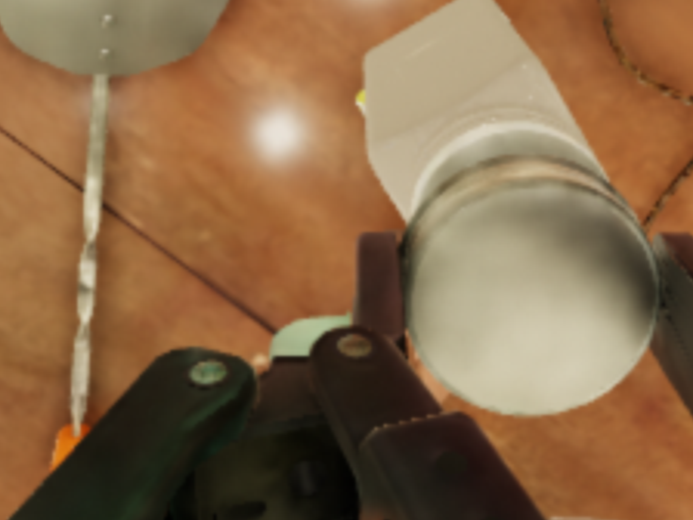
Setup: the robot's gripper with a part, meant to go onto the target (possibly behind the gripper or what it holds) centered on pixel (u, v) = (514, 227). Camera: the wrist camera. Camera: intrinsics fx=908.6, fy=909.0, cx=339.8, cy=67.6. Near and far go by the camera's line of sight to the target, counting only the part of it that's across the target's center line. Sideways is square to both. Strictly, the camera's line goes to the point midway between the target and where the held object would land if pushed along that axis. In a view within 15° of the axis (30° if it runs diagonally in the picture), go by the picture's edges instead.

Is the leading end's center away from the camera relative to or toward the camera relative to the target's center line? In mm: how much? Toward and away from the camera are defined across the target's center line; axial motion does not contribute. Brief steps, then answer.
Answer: Leading end at (520, 272), target at (514, 227)
Gap along the axis ≈ 12.6 mm
Pushed straight on, it lands at (508, 241)
Its miss has a component of 10.5 px away from the camera
Scale that way ≈ 4.81 px/mm
Offset = 10.5 / 4.81 = 2.2 mm
Final answer: away, 2.2 mm

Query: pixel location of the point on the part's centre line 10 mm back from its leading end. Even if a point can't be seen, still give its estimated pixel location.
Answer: (531, 299)

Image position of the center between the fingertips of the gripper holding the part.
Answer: (515, 275)

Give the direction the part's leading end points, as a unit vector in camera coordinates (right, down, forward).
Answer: [0.01, -0.22, 0.98]

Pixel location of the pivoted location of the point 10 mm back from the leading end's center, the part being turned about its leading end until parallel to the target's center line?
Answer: (532, 301)
